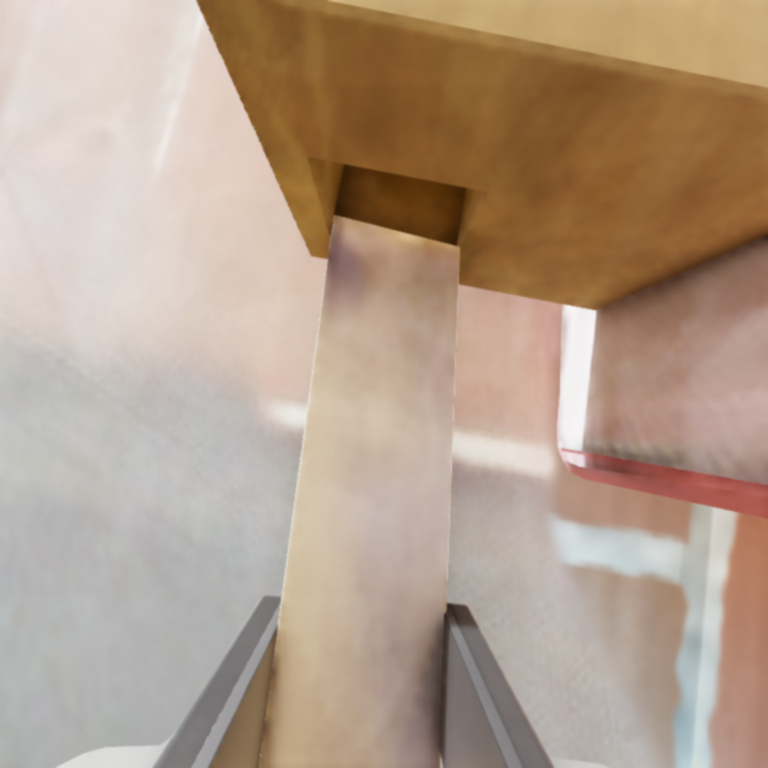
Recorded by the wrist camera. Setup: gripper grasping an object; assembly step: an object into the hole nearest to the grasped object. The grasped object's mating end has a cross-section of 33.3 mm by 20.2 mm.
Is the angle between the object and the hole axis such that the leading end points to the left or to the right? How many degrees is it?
4.8° left
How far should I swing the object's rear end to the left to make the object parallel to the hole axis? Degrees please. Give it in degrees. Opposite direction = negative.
4.8
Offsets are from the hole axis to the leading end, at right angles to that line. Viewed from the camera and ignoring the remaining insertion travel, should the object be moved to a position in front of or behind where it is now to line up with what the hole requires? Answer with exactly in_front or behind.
in_front
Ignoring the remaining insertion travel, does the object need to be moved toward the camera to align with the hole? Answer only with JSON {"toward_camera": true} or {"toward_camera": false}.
{"toward_camera": true}
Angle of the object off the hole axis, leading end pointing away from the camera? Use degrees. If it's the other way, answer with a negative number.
6.3
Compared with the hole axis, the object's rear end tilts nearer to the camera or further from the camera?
Nearer
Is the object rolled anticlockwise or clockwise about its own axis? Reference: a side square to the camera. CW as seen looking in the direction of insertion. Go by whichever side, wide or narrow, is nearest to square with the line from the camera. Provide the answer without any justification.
Clockwise
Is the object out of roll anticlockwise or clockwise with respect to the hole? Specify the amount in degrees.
10.4° clockwise
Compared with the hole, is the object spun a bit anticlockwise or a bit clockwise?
clockwise
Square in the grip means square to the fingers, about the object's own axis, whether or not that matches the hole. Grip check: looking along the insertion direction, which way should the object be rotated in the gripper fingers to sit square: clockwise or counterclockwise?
Counterclockwise
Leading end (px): (390, 255)
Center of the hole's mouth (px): (394, 217)
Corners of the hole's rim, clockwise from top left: (306, 156), (489, 192), (454, 258), (329, 234)
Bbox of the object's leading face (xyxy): [331, 214, 461, 285]
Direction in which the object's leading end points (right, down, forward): [0.09, -0.98, 0.18]
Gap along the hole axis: 5 mm
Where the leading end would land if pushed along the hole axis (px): (394, 239)
